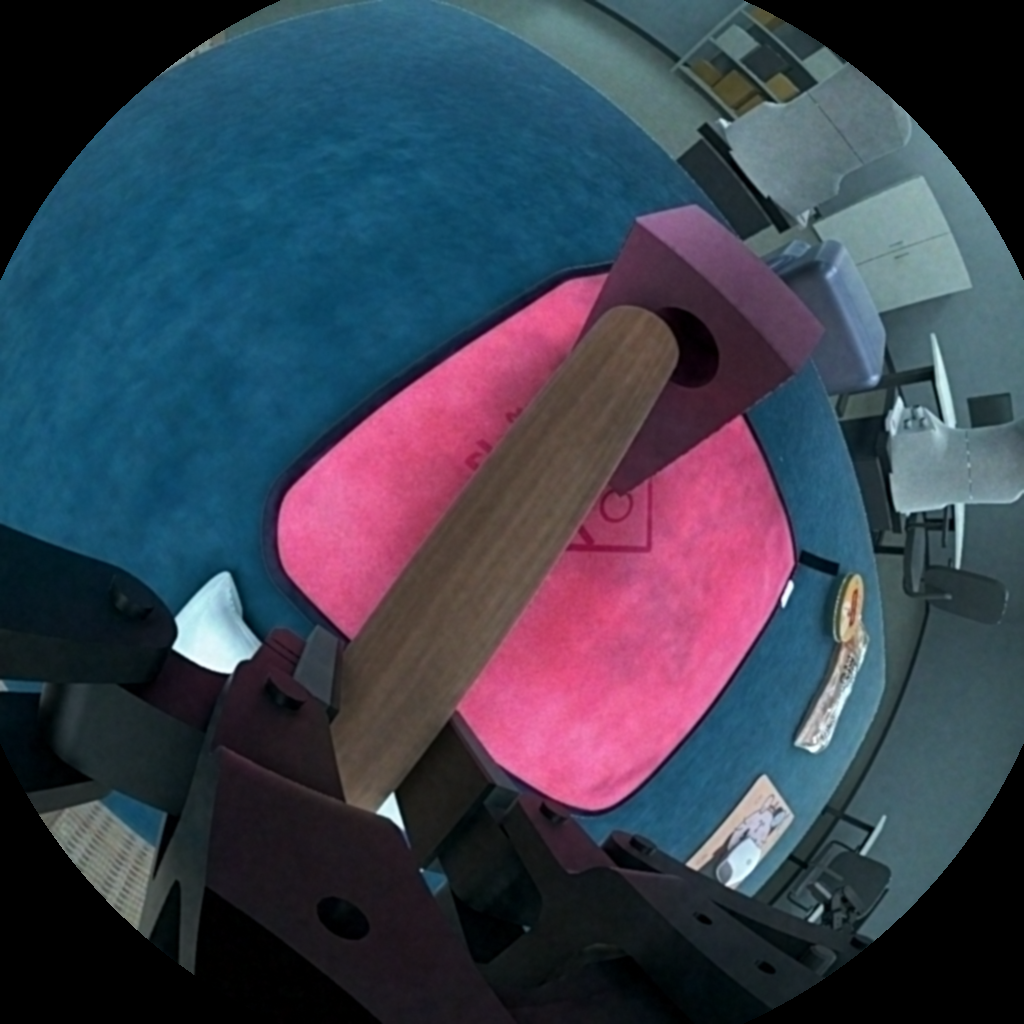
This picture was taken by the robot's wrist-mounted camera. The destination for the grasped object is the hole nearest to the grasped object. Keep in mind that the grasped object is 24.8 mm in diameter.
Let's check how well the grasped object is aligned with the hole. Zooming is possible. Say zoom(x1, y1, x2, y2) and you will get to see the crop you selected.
zoom(240, 180, 750, 690)
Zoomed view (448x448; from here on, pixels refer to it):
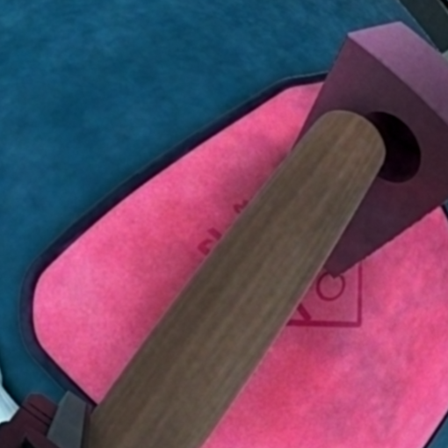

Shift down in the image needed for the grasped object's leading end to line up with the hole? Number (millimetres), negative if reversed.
8.7

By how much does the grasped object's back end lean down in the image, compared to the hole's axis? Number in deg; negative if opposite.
14

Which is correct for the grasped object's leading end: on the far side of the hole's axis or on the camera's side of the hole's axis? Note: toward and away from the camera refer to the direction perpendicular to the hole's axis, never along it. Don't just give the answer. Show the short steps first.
Leading end at (351,139), hole at (386,148)
Gap along the axis ≈ 7.2 mm
Pushed straight in, it lands at (363,132)
Its miss has a component of 8.9 px away from the camera
Scale that way ≈ 2.18 px/mm
Offset = 8.9 / 2.18 = 4.1 mm
Answer: far side

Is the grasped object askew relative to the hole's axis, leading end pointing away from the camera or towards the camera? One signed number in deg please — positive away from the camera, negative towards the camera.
2

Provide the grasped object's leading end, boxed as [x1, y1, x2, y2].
[318, 108, 386, 168]

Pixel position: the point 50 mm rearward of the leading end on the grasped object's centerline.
(271,253)

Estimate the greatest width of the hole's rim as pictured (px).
80 px

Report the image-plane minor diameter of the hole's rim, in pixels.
58 px

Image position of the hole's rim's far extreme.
(363,162)

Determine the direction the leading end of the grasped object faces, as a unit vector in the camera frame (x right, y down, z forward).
[0.56, -0.79, 0.26]

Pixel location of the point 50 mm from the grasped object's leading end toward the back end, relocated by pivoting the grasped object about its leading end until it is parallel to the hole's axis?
(235,219)

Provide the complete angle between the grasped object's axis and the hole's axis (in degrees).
14 deg
